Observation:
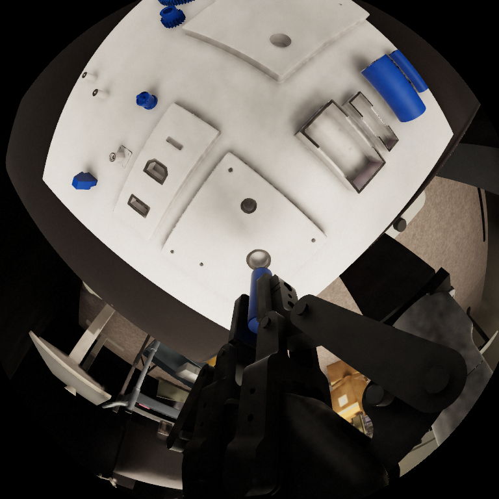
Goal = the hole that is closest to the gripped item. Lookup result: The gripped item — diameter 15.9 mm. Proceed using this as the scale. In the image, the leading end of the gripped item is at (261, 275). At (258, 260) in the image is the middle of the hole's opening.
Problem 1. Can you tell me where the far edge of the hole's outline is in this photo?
(259, 268)
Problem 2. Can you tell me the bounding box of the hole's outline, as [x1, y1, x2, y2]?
[249, 251, 268, 268]
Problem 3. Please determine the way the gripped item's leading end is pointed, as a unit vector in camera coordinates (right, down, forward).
[0.05, -0.44, 0.90]
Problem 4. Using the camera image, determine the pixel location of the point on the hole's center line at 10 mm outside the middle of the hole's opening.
(259, 266)
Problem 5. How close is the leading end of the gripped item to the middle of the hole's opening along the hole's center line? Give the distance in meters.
0.0283 m
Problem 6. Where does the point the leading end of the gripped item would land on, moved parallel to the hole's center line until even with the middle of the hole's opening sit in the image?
(260, 257)
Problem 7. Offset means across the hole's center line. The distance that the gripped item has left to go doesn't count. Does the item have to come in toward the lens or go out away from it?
out
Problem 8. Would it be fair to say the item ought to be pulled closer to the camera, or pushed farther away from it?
pushed
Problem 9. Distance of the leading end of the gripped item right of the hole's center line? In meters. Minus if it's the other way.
+0.0017
